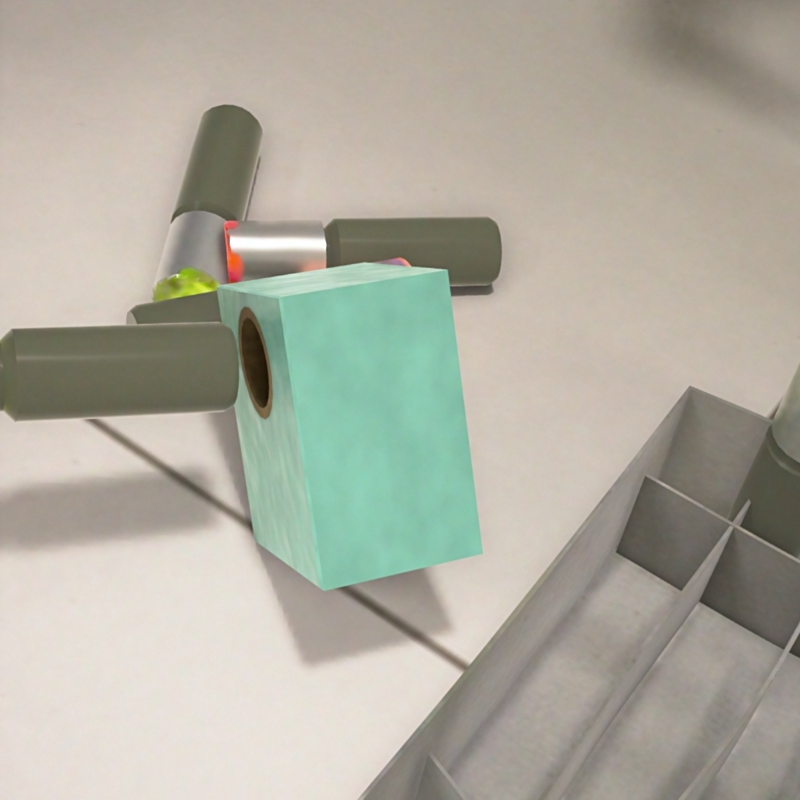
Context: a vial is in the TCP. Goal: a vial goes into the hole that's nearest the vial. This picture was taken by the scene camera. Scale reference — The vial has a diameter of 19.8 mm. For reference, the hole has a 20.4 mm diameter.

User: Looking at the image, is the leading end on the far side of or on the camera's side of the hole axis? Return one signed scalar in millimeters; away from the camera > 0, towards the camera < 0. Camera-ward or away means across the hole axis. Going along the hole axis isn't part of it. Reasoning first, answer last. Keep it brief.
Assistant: Leading end at (230, 366), hole at (254, 363)
Gap along the axis ≈ 5.8 mm
Pushed straight in, it lands at (254, 362)
Its miss has a component of 0.2 px towards the camera
Scale that way ≈ 1.11 px/mm
Offset = 0.2 / 1.11 = 0.2 mm
So: -0.2
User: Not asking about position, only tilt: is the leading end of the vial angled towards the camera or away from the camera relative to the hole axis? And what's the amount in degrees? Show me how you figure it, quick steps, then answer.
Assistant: If it were straight, the vial would be seen about 77° from end-on
It's seen about 77° from end-on
Its rear end leans 77 - 77 = 0°
So: 0°
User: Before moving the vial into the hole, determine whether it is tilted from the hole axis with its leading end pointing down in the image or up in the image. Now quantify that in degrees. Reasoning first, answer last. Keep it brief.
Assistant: Leading end at (230, 366)
30 mm back along its center line: (93, 372)
If it were straight, that would be at (95, 390)
The difference has a component of 18.1 px up in the image
At about 4.65 px/mm, that's 18.1 / 4.65 = 3.9 mm
Its rear end leans asin(3.9 / 30) = 7° that way, so its leading end points down in the image
So: Down, 7°
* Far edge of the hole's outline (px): (243, 364)
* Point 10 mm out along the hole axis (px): (211, 370)
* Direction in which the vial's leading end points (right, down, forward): [0.94, -0.05, 0.34]
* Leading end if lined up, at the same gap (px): (230, 367)
